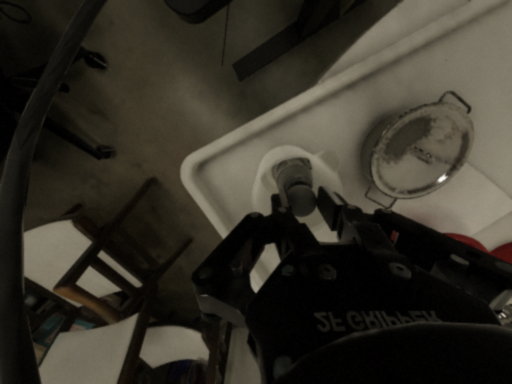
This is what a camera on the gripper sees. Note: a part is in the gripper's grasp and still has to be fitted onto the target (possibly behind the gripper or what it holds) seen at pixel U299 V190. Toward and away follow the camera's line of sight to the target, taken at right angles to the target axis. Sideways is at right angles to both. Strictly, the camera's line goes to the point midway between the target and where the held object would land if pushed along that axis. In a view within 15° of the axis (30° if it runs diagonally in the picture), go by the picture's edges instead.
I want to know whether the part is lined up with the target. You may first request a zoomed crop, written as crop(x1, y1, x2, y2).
crop(250, 150, 350, 250)
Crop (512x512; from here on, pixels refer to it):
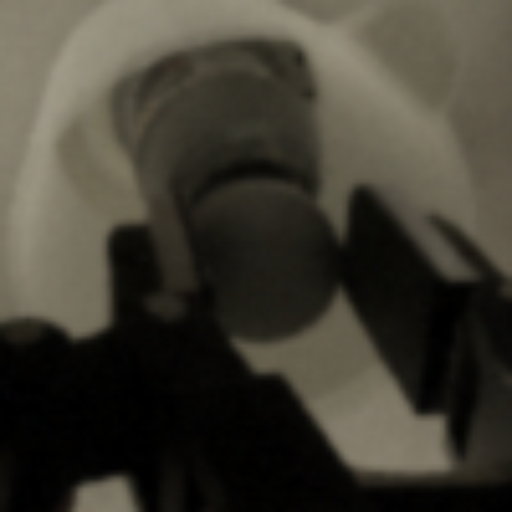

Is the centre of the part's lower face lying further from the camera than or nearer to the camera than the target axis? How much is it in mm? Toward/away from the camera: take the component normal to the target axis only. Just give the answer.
Further, 4.6 mm

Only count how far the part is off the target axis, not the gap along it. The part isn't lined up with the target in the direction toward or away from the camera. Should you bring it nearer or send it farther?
Nearer

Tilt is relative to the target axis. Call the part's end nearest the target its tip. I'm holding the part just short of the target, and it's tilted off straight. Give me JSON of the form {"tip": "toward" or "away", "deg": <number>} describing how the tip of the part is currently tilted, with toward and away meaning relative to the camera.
{"tip": "away", "deg": 13}

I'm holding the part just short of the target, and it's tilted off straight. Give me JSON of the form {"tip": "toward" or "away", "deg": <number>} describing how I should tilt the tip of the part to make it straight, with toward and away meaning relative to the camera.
{"tip": "toward", "deg": 13}

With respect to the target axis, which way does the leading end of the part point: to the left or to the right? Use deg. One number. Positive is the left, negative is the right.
+6

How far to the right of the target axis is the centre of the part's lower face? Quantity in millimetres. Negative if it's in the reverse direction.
-3.3

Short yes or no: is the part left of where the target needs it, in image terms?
Yes

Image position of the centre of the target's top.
(251,209)

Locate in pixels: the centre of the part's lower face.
(254,258)

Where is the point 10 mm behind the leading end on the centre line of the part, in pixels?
(266,271)

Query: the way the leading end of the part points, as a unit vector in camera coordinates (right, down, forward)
[0.02, -0.18, 0.98]

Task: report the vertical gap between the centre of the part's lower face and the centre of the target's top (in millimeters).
9.2 mm

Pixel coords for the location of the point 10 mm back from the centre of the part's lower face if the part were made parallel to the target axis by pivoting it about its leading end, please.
(266,284)

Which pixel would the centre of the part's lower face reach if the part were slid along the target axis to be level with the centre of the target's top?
(244,236)

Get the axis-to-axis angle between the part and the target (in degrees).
14°
